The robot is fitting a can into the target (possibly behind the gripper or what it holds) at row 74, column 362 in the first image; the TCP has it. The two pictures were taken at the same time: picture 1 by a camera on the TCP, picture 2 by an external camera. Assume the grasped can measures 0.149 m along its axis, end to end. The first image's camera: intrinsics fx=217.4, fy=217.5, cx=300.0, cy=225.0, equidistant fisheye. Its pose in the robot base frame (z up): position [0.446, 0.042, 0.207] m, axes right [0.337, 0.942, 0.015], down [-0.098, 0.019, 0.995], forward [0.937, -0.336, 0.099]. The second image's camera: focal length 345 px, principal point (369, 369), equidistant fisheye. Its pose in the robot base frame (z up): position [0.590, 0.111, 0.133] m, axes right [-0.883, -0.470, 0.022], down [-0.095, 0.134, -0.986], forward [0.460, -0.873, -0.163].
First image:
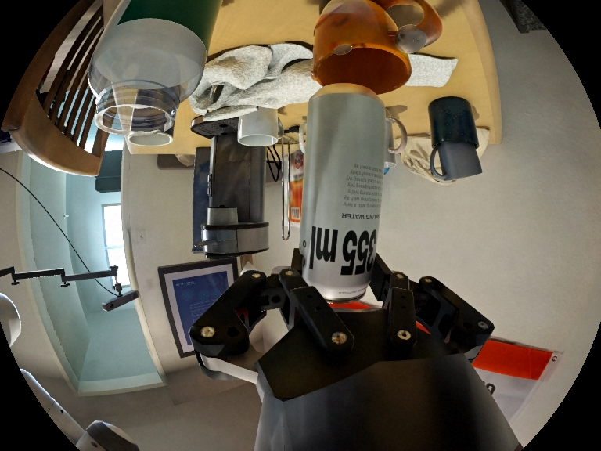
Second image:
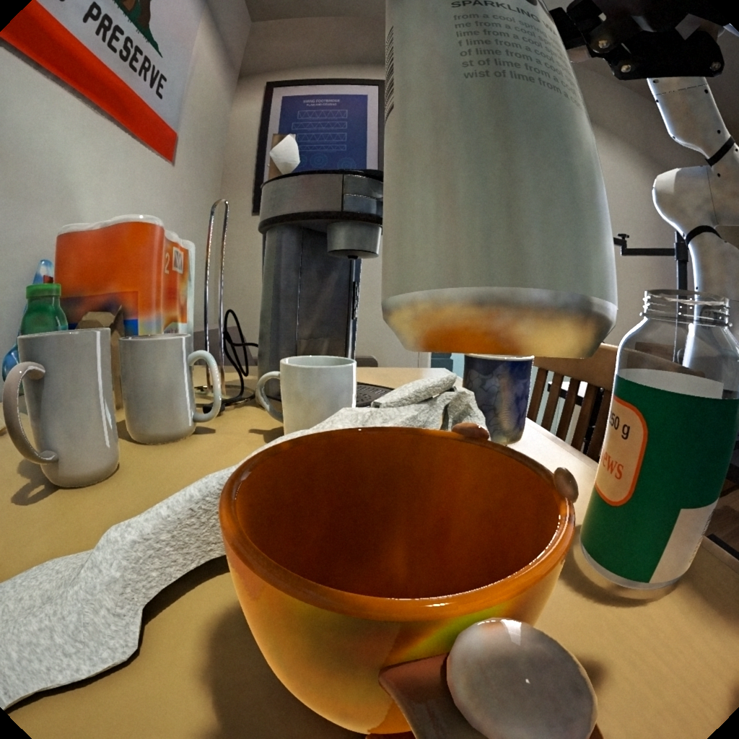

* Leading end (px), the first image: (346, 95)
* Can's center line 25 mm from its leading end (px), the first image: (346, 125)
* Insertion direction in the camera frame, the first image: [-0.02, -0.99, -0.10]
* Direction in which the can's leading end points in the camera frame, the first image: [0.06, -0.98, -0.17]
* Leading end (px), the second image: (498, 355)
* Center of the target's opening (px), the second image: (400, 480)
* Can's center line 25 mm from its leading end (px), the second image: (498, 255)
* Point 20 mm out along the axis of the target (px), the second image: (404, 401)
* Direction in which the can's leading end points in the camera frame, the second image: [-0.03, 1.00, 0.06]
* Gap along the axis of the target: 30.9 mm
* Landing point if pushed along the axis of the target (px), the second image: (485, 471)
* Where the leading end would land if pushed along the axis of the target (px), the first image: (343, 64)

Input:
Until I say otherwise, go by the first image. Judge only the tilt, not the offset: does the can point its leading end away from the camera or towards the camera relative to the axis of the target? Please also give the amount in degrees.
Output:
3 degrees towards

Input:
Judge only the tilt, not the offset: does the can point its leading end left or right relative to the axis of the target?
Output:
Right

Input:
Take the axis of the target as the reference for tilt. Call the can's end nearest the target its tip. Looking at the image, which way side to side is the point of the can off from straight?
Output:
Right

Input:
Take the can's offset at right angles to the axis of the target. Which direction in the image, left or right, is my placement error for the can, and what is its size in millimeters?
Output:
Left, 15.1 mm

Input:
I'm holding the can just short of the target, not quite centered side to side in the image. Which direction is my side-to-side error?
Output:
Leftward.

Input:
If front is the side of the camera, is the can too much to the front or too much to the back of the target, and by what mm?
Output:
Too much to the front, 17.9 mm.

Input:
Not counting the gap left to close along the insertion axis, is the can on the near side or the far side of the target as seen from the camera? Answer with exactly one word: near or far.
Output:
near
